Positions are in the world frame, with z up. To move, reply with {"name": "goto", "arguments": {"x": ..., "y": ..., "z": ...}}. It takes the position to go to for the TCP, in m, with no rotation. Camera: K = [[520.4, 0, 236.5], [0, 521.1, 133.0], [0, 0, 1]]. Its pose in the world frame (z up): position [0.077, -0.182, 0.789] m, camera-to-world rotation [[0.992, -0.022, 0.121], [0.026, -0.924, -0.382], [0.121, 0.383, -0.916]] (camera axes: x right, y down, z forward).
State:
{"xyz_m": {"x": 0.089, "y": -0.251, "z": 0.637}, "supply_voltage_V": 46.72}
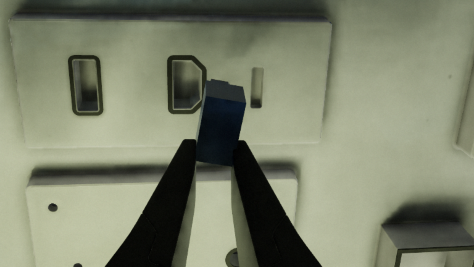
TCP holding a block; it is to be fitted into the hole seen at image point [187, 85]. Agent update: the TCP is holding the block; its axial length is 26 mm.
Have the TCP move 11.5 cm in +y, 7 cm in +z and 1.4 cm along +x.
{"name": "goto", "arguments": {"x": 0.103, "y": -0.136, "z": 0.707}}
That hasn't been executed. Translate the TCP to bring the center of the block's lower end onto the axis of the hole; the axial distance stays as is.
{"name": "goto", "arguments": {"x": 0.079, "y": -0.251, "z": 0.637}}
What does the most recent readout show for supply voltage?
46.72 V
